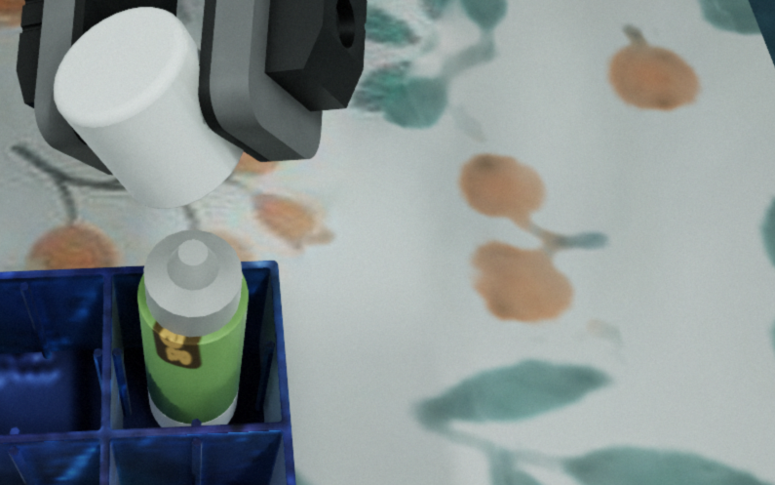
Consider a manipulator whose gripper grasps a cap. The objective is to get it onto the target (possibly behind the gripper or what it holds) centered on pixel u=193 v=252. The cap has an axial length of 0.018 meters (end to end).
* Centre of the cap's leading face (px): [184, 153]
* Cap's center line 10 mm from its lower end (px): [148, 104]
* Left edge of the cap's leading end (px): [124, 172]
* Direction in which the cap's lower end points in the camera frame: [0.40, 0.52, 0.76]
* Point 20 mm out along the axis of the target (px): [193, 179]
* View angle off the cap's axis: 47°
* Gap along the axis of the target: 21.4 mm
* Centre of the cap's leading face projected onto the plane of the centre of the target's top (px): [185, 234]
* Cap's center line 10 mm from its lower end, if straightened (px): [184, 106]
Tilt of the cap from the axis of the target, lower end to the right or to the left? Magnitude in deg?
26° right
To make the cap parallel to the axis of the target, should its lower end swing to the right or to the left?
Left
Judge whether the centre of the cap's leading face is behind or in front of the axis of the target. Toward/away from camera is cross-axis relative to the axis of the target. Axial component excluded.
Behind
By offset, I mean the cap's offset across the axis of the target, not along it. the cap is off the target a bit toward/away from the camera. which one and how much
away, 3.1 mm
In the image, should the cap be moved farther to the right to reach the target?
Yes
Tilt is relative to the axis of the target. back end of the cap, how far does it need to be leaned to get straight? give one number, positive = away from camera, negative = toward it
-7°
